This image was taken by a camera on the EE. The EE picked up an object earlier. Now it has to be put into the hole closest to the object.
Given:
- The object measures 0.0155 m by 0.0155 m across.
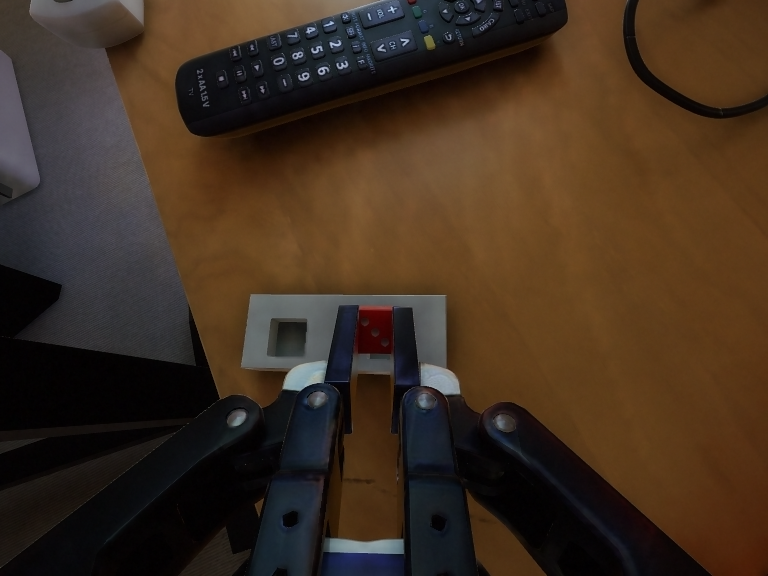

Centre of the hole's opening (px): (387, 339)
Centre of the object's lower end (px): (376, 326)
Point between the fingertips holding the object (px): (375, 328)
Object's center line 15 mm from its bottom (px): (374, 331)
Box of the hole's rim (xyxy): [366, 319, 407, 359]
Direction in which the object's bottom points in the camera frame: [0.01, -0.02, 1.00]
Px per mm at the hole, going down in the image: 2.3
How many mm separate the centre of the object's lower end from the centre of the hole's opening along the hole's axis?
Unclear when looking along the axis: roughly 7 to 24 mm. A look from the side would help.
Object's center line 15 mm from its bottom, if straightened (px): (370, 318)
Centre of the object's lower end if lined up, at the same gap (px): (381, 331)
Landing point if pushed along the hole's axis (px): (382, 334)
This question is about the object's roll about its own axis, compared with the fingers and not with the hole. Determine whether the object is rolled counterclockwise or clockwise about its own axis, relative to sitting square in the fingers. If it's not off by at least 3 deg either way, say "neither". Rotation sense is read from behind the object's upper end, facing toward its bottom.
neither
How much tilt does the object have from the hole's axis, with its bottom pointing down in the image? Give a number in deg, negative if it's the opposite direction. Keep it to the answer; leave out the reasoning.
-17
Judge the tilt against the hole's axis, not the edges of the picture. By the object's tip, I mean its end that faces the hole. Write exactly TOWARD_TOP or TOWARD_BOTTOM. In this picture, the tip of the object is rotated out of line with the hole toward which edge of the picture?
TOWARD_TOP
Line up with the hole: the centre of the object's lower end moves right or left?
Right
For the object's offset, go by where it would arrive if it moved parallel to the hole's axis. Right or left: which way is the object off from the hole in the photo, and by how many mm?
Left, 1.9 mm
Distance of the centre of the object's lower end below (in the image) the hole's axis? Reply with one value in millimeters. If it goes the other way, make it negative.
-2.1
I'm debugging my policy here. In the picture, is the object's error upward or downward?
Upward
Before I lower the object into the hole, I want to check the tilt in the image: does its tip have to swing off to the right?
Yes
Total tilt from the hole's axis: 18 deg
